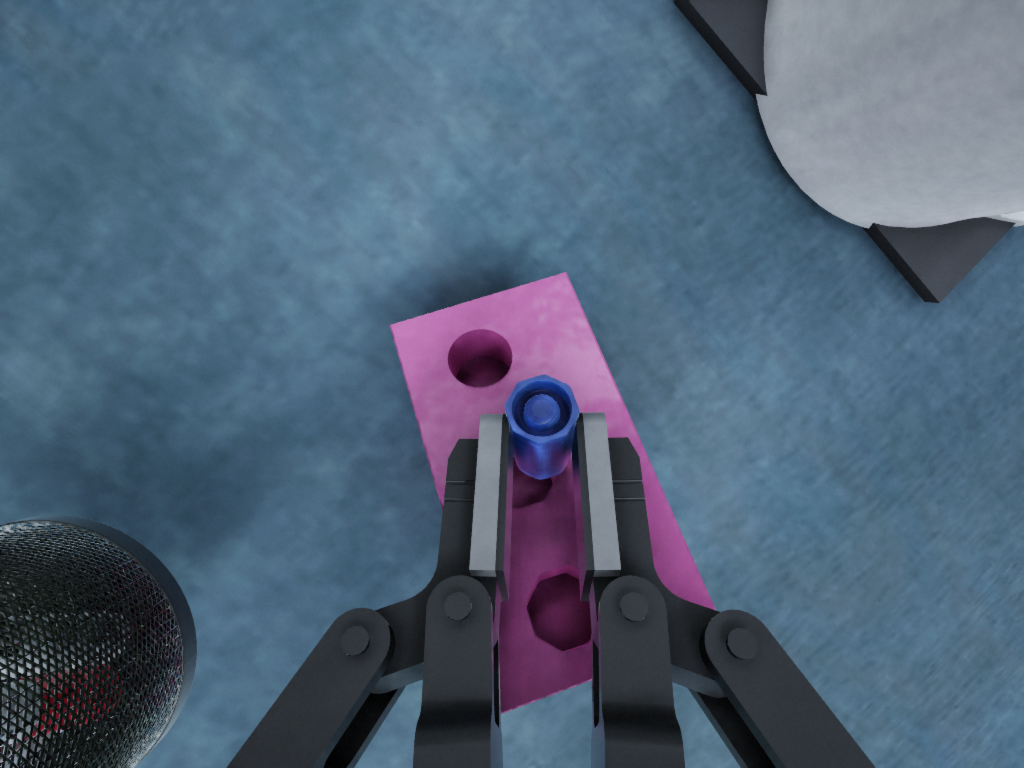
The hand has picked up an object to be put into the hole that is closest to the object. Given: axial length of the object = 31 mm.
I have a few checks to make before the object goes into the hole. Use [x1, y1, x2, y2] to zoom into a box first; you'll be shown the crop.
[460, 380, 660, 580]
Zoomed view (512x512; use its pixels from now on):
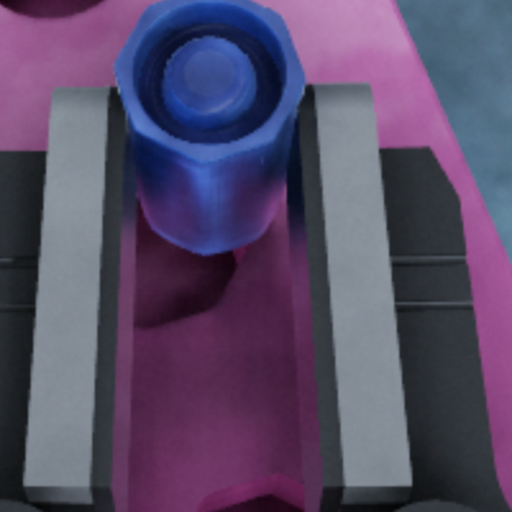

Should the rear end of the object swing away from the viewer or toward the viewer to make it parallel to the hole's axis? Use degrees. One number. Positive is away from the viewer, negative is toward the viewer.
-1

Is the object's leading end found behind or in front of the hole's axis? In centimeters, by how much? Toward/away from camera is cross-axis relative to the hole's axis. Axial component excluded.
Behind, 0.26 cm

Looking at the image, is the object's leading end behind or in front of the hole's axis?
Behind

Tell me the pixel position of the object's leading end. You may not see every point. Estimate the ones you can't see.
[209, 183]

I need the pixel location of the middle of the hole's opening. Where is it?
[152, 234]

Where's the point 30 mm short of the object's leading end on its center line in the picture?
[209, 75]

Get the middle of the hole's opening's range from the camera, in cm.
17.0 cm

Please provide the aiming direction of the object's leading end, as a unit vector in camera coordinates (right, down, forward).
[0.05, 0.41, 0.91]

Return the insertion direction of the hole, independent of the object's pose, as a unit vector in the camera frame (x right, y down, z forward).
[0.03, 0.40, 0.91]

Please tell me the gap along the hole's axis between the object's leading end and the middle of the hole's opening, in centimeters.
0.98 cm

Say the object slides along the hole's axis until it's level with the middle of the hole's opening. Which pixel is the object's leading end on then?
[208, 210]
